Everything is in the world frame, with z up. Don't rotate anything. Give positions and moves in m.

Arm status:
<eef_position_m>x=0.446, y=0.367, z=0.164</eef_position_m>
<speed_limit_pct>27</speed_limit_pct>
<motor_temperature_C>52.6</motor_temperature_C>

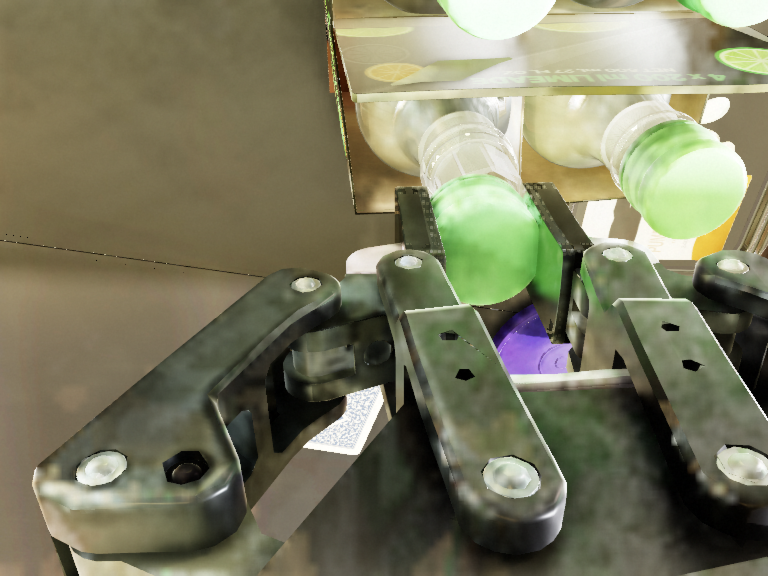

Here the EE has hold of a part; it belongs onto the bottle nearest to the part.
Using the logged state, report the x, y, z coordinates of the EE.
x=0.446, y=0.367, z=0.164
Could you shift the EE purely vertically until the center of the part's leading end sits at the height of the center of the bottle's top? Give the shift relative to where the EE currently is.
x=0.000, y=0.000, z=-0.003
